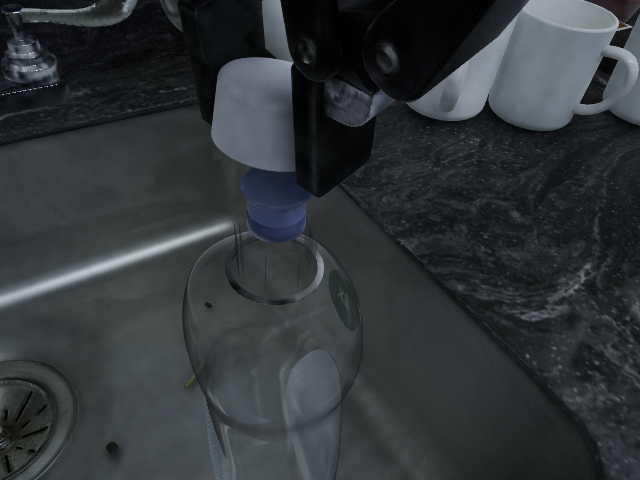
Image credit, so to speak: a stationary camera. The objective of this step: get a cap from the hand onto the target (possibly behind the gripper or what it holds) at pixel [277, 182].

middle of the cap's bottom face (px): (269, 140)
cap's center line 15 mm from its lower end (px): (278, 90)
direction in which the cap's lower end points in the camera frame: [-0.21, 0.76, 0.61]
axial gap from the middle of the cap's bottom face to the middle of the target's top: 8.8 mm
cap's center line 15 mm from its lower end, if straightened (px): (270, 91)
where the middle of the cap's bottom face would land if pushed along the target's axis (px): (268, 166)

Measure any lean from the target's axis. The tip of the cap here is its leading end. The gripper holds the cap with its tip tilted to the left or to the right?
The tip is tilted to the left.

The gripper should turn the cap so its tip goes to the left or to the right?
So the tip goes to the right.

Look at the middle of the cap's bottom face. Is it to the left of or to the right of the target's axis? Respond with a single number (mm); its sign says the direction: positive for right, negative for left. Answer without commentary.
-2.6

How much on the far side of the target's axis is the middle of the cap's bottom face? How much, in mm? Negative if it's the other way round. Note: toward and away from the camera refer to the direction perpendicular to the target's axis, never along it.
7.5

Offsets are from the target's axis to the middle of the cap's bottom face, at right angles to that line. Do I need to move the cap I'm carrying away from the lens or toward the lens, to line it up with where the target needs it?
I need to move it toward the lens.

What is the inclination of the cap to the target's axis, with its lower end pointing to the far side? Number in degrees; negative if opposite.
-4

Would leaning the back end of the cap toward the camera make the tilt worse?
No
